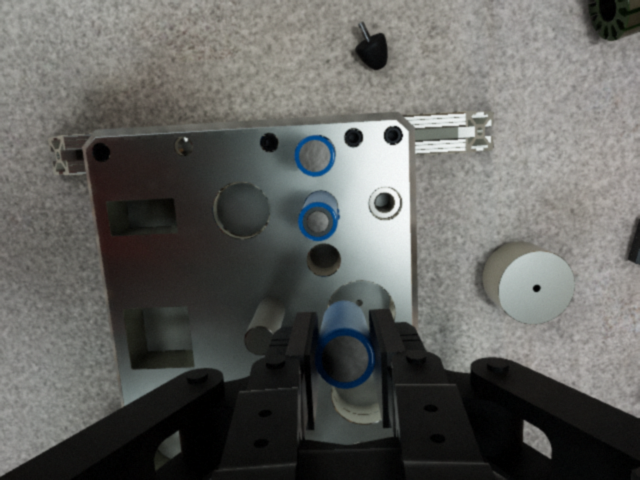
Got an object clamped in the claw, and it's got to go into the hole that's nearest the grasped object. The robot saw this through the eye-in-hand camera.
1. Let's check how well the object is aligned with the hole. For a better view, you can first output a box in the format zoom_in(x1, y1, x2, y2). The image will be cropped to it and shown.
zoom_in(200, 210, 450, 460)
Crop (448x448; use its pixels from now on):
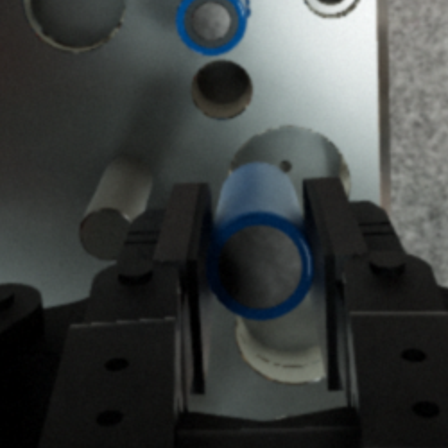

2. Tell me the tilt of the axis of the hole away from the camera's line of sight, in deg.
13.8

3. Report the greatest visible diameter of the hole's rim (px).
59

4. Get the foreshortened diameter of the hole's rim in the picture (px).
56

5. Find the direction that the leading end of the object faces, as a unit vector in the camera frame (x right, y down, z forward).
[0.05, 0.00, 1.00]

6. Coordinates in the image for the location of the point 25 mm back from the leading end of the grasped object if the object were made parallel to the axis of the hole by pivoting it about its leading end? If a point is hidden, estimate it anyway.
[261, 242]

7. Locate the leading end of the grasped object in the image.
[258, 199]

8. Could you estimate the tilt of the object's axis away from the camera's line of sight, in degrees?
10.0

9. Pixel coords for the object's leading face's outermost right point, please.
[296, 199]

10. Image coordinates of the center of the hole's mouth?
[221, 89]

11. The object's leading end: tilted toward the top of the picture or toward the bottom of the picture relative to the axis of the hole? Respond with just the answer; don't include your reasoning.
Down

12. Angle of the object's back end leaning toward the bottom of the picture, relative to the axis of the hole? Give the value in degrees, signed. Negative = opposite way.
-11.1

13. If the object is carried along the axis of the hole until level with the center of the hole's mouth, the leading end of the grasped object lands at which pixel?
[252, 123]

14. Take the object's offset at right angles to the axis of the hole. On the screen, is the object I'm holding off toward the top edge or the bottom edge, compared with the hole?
bottom

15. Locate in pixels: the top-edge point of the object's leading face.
[258, 161]

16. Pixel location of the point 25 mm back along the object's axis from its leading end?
[258, 220]
